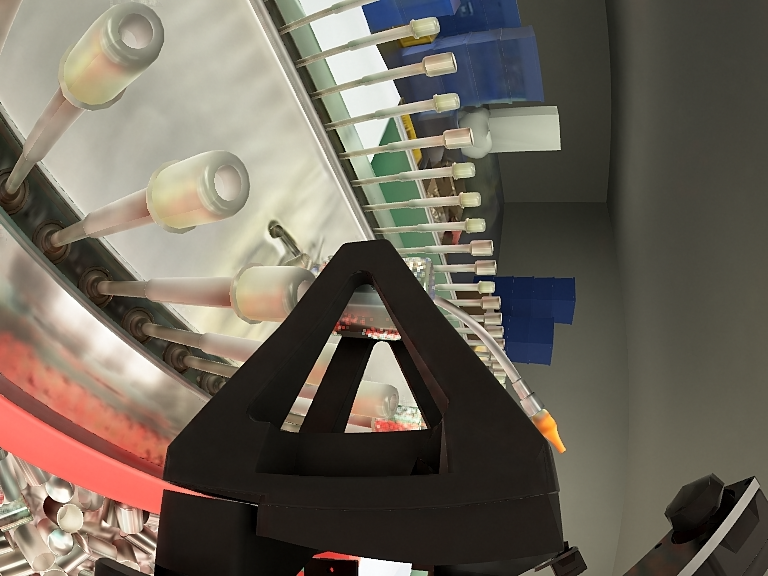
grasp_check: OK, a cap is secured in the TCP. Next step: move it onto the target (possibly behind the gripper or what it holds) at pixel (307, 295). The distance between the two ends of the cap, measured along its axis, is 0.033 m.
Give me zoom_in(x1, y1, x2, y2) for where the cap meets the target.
zoom_in(210, 190, 440, 420)
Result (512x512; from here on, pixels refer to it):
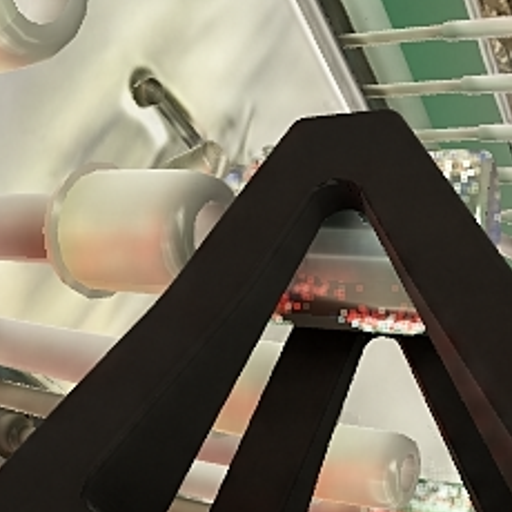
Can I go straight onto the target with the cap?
Not yet. Tilt the cap's rear end 13° nearer to the camera, pivoting on its leading end. Shift the cap 5.5 mm further from the camera. Then guide it straight on.
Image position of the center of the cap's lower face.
[267, 234]
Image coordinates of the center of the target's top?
[216, 234]
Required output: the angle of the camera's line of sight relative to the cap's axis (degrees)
70°
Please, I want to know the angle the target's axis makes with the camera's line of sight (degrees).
53°
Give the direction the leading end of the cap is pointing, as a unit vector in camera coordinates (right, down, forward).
[-0.98, -0.04, 0.20]
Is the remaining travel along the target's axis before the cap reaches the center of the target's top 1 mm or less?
no
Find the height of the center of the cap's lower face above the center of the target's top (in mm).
13.3 mm
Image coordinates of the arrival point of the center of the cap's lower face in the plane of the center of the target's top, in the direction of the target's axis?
[195, 231]
